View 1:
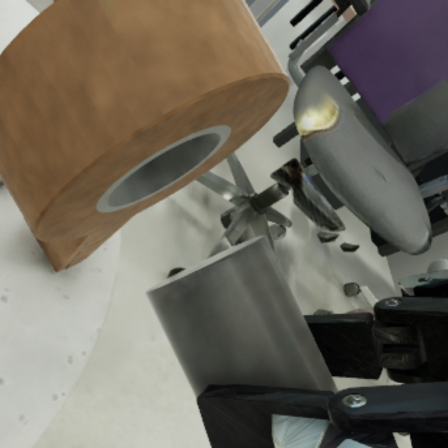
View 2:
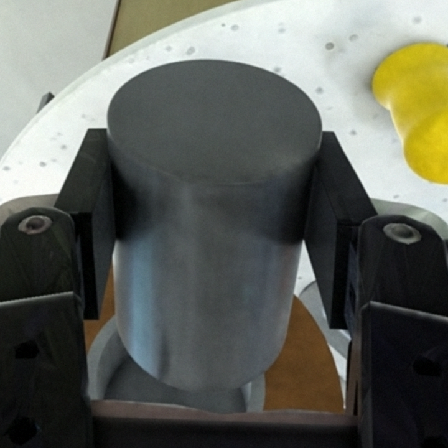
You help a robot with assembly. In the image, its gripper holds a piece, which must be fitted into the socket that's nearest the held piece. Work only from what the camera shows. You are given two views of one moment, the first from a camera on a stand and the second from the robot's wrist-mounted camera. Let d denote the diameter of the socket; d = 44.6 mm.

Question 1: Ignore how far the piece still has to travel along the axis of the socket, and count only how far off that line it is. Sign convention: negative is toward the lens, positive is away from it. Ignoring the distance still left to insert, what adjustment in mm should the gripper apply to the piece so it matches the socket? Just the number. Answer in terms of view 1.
6.2
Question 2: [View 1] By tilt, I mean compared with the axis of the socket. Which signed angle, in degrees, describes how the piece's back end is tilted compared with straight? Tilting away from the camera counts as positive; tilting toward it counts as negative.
+2°
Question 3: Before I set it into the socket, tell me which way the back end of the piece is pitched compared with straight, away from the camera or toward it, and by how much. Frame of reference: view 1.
Away from the camera by 2°
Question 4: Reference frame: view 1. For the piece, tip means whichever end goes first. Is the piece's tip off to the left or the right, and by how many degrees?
The right, 5°
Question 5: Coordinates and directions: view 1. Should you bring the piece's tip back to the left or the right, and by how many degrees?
The left, 5°
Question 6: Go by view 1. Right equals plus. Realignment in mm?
3.7 mm
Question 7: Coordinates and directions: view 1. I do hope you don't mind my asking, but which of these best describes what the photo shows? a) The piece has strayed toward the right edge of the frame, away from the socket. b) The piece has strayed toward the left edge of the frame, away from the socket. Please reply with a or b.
b
